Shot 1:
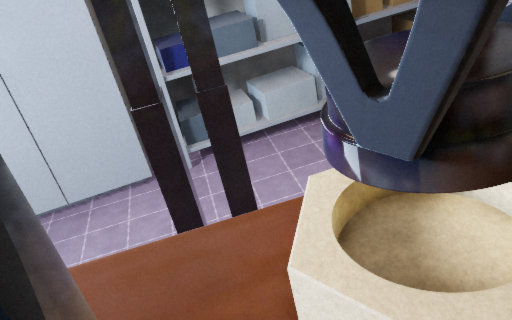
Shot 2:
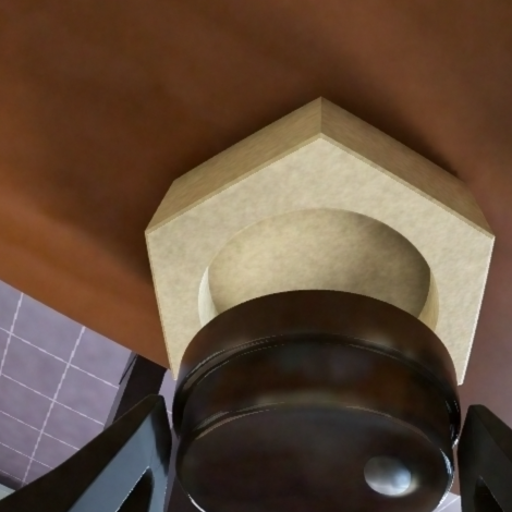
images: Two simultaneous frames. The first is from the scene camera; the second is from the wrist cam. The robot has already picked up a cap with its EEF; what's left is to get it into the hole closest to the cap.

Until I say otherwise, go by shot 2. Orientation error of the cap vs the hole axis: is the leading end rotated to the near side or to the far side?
Near side
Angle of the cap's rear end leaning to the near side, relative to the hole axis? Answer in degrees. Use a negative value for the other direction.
-3
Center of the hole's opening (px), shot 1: (432, 213)
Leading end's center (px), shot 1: (432, 131)
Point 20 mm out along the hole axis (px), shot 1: (432, 161)
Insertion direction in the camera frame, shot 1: [0.20, 0.85, 0.49]
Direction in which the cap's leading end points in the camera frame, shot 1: [0.23, 0.86, 0.45]
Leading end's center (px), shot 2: (317, 399)
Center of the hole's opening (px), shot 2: (318, 316)
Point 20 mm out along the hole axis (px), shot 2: (317, 368)
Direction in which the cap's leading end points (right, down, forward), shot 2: [0.04, -0.61, 0.79]
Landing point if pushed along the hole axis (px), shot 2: (318, 317)
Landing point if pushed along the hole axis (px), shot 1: (431, 213)
